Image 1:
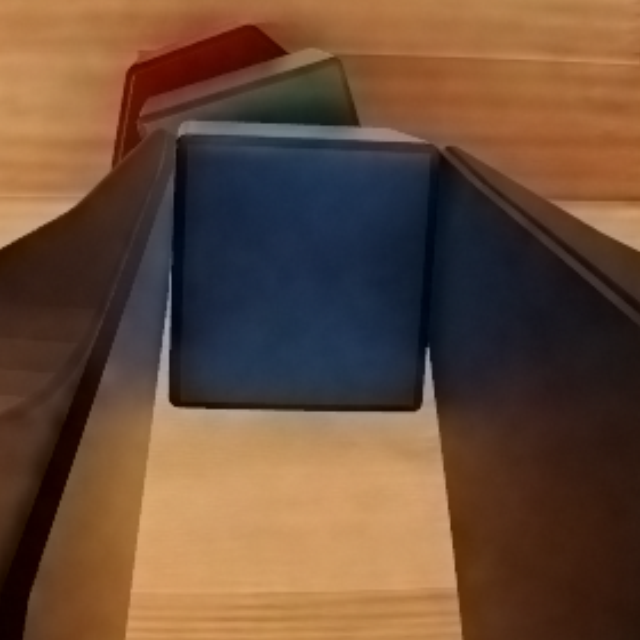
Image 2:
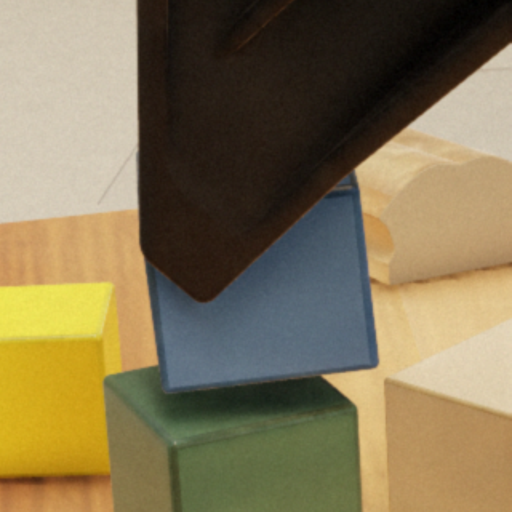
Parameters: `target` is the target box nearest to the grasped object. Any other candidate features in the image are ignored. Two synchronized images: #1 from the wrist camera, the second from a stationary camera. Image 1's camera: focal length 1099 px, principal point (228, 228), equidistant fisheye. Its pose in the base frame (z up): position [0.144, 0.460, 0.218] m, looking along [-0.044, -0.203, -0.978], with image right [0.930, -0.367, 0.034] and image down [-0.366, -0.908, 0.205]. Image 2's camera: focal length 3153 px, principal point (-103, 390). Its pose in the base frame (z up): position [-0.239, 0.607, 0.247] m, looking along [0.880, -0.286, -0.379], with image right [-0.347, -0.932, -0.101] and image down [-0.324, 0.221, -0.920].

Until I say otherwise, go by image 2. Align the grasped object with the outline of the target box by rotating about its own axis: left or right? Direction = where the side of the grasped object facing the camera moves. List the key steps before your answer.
Across its leading end, its midline runs from (160, 358) to (372, 332)
Matched to the target box, that would run from (167, 371) to (363, 320)
So it's rolled about 19° left
Answer: Right
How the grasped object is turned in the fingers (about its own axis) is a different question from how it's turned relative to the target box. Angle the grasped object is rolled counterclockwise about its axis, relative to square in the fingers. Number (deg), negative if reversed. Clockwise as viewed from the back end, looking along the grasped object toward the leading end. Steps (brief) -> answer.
Across its leading end, its midline runs from (160, 358) to (372, 332)
Square in the fingers, that would run from (160, 357) to (372, 333)
So it's rolled about 1° counterclockwise
Answer: 1
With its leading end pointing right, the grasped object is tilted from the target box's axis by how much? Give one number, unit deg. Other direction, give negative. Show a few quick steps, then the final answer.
Leading end at (266, 345)
10 mm back along its center line: (258, 281)
If it were straight, that would be at (262, 280)
The difference has a component of 3.8 px left
At about 7.06 px/mm, that's 3.8 / 7.06 = 0.5 mm
Its back end leans asin(0.5 / 10) = 3° that way, so its leading end points right
Answer: 3
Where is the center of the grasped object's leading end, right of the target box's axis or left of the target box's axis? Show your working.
Leading end at (266, 345), target box at (227, 388)
Gap along the axis ≈ 5.4 mm
Pushed straight on, it lands at (268, 380)
Its miss has a component of 41.5 px right
Scale that way ≈ 6.97 px/mm
Offset = 41.5 / 6.97 = 6.0 mm
Answer: Right
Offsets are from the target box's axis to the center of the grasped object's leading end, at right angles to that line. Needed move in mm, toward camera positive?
2.0 mm
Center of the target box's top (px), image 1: (268, 187)
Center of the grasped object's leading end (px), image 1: (283, 239)
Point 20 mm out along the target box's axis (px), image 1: (280, 215)
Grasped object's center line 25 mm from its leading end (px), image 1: (302, 275)
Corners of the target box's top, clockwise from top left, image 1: (132, 118), (341, 53), (398, 254), (197, 316)
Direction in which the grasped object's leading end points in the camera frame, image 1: [-0.03, -0.15, 0.99]
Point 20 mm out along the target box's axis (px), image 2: (218, 258)
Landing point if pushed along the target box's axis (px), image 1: (280, 230)
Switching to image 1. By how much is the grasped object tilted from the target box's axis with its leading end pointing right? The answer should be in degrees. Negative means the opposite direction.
0
